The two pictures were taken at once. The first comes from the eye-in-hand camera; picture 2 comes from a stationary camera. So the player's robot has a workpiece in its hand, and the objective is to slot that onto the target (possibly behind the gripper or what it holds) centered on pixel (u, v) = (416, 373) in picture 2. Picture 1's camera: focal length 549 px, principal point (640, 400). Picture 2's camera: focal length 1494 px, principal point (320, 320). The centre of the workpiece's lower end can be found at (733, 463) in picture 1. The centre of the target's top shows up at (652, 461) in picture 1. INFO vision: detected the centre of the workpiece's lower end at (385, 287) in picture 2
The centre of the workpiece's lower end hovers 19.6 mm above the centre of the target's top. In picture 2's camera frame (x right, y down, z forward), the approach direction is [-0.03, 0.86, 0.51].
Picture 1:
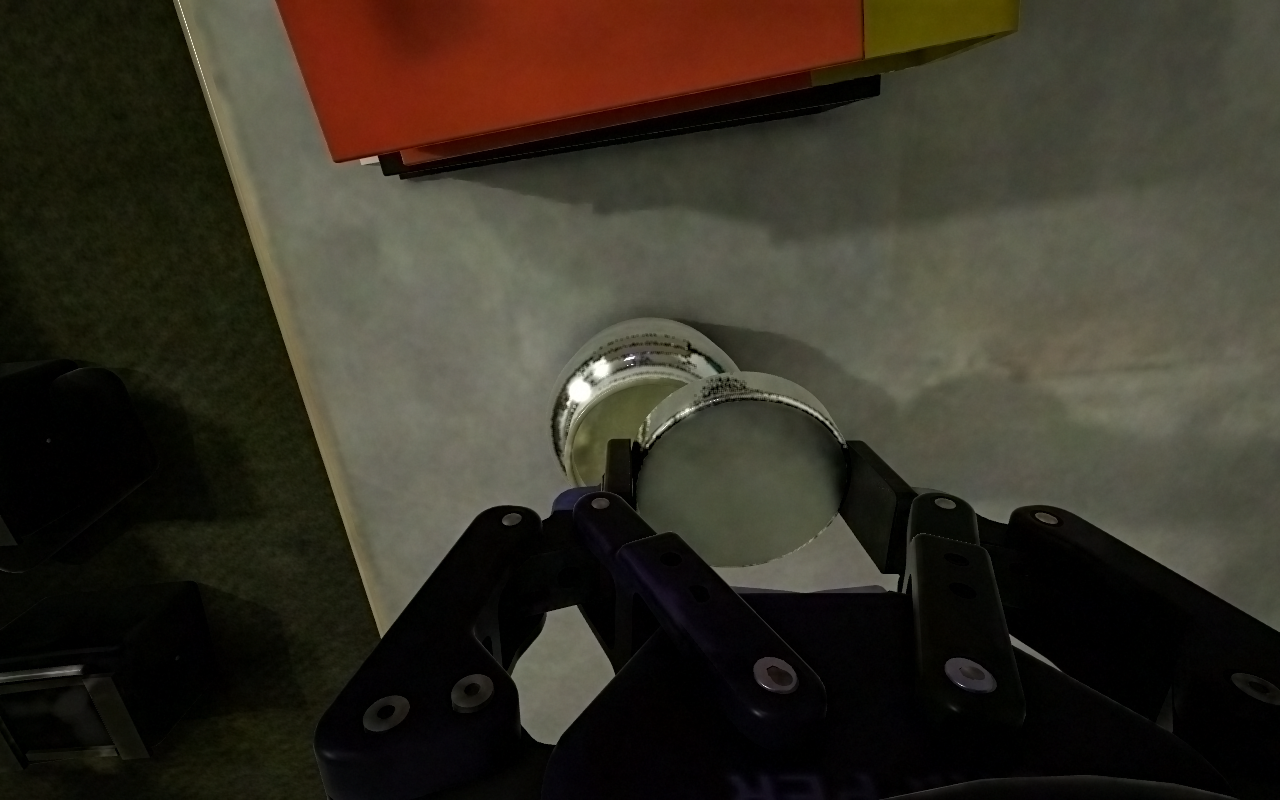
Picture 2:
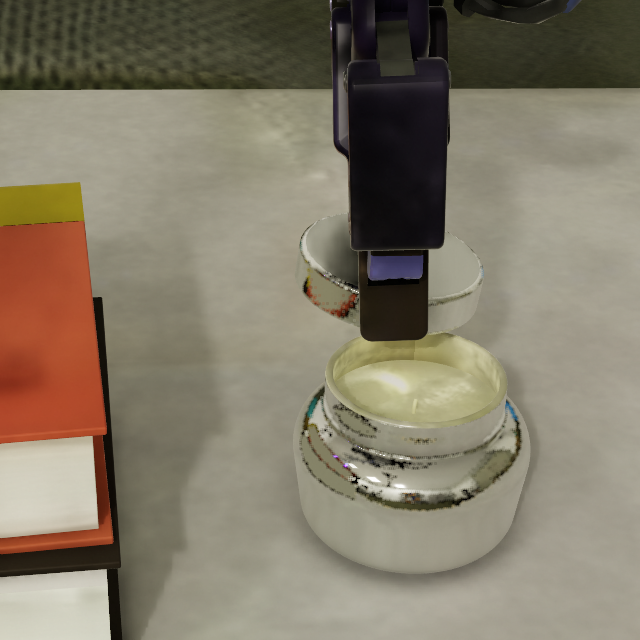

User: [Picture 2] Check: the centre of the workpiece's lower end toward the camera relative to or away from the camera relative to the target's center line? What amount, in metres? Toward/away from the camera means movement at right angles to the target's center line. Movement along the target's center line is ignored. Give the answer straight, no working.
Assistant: Away, 0.0228 m

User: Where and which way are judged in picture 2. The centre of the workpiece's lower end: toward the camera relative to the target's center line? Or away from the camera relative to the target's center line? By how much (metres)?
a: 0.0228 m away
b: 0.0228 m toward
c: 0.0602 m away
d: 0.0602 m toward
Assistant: a

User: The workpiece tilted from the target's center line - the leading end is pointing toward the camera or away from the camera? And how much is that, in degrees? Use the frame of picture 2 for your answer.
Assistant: Toward, 1 deg

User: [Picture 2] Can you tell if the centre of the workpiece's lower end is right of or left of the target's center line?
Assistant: Left

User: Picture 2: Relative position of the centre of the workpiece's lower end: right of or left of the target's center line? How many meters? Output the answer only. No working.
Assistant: Left, 0.0122 m

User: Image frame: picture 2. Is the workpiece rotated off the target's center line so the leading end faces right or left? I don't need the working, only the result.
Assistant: Left
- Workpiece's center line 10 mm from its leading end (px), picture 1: (739, 483)
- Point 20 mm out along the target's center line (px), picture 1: (654, 492)
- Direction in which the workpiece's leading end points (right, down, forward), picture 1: [-0.02, -0.50, 0.87]
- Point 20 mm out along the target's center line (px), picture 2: (420, 322)
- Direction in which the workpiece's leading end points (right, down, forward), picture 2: [-0.16, 0.85, 0.50]
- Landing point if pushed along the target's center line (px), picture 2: (383, 336)
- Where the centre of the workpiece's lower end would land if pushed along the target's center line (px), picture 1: (723, 435)
